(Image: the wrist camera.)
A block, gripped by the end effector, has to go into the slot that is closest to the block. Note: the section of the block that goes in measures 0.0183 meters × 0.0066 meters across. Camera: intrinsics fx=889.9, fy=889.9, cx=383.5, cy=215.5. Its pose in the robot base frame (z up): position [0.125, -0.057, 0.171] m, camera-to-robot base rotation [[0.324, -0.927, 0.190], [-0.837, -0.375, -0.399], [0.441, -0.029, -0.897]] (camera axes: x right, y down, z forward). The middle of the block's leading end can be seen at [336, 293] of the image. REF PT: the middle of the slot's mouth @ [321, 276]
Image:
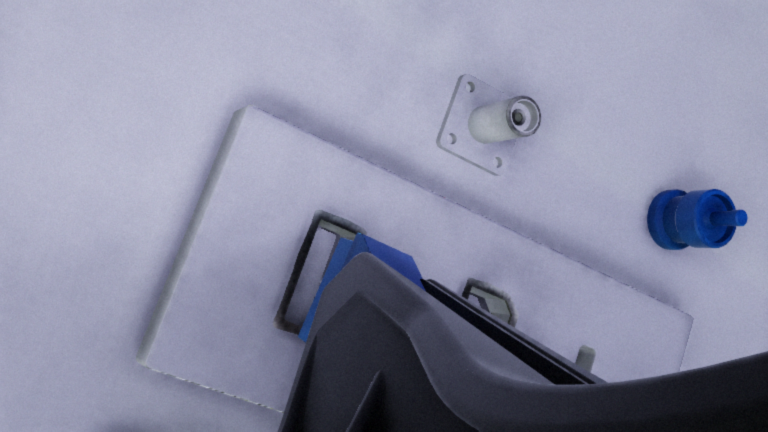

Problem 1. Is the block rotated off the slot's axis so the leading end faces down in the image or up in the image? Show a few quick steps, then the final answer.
Leading end at [336, 293]
10 mm back along its center line: [356, 304]
If it were straight, that would be at [360, 296]
The difference has a component of 7.8 px down in the image
At about 6.3 px/mm, that's 7.8 / 6.3 = 1.2 mm
Its tail end leans asin(1.2 / 10) = 7° that way, so its leading end points up in the image
So: up
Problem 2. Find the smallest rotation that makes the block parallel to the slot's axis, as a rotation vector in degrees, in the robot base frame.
[1, 8, 0]
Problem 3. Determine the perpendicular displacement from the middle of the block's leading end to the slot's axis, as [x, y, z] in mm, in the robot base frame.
[3.6, -2.6, 0.0]
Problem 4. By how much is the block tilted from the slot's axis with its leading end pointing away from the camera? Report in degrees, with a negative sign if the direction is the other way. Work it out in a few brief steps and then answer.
Leading end at [336, 293]
10 mm back along its center line: [356, 304]
If it were straight, that would be at [360, 296]
The difference has a component of 2.8 px toward the camera
At about 5.69 px/mm, that's 2.8 / 5.69 = 0.5 mm
Its tail end leans asin(0.5 / 10) = 3° that way, so its leading end points away from the camera
So: 3
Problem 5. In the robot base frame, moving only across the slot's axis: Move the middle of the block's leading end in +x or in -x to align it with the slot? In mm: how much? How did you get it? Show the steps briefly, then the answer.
Move down in the image ≈ -2.8 mm, along [-0.97, -0.25, 0.00]
Move away from the camera ≈ 3.4 mm, along [0.25, -0.97, 0.00]
x: -2.8 × -0.97 + 3.4 × 0.25 = 3.6 mm
So: 3.6 mm +x
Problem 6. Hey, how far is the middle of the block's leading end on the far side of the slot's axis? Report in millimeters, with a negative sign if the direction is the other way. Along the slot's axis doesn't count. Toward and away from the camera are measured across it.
-3.4
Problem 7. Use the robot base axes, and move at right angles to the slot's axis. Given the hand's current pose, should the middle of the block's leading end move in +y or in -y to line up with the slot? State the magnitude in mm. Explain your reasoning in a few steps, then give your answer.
Move down in the image ≈ -2.8 mm, along [-0.97, -0.25, 0.00]
Move away from the camera ≈ 3.4 mm, along [0.25, -0.97, 0.00]
y: -2.8 × -0.25 + 3.4 × -0.97 = -2.6 mm
So: 2.6 mm -y
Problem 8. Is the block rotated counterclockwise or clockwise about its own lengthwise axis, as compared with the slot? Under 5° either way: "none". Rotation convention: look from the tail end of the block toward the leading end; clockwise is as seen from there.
none
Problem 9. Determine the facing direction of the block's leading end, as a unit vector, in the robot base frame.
[0.13, -0.02, -0.99]
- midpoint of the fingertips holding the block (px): [377, 282]
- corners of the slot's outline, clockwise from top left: [320, 217], [358, 234], [323, 335], [283, 320]
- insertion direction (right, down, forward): [-0.44, 0.03, 0.90]
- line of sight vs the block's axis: 22°
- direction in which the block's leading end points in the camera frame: [-0.38, -0.09, 0.92]
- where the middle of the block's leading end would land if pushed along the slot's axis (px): [303, 289]
